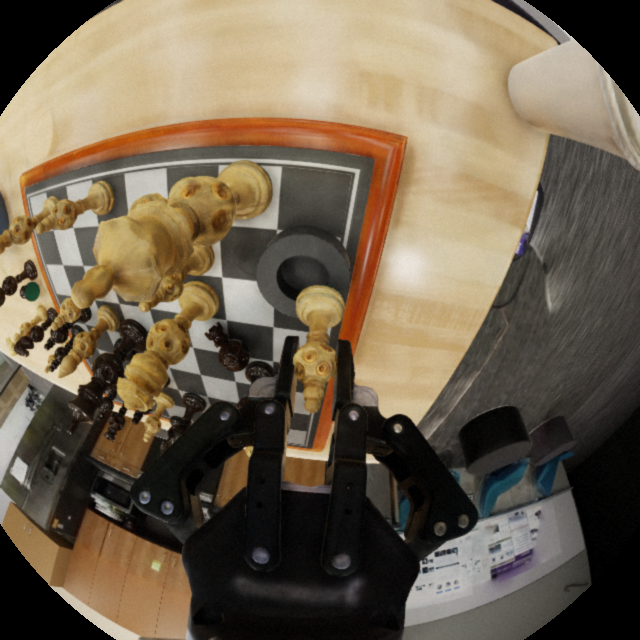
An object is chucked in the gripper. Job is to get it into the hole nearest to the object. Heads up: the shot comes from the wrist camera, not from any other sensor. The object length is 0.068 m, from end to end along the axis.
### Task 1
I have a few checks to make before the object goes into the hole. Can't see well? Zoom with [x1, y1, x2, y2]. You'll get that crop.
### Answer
[160, 230, 400, 470]
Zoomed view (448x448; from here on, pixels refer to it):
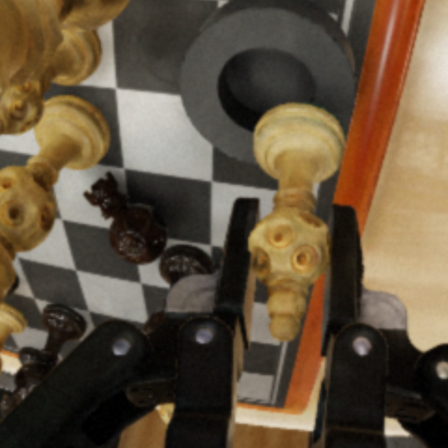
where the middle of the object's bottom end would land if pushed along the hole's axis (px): (300, 121)
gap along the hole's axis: 9.7 mm
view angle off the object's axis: 42°
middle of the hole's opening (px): (265, 93)

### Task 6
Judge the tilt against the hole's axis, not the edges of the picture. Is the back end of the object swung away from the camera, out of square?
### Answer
Yes

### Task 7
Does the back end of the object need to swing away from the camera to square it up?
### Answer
No
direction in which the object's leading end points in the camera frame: [0.05, -0.72, 0.70]

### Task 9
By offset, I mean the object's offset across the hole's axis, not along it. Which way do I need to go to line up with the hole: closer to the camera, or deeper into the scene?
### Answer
Closer to the camera.
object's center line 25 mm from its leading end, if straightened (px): (293, 187)
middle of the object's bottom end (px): (299, 136)
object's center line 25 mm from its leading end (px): (294, 196)
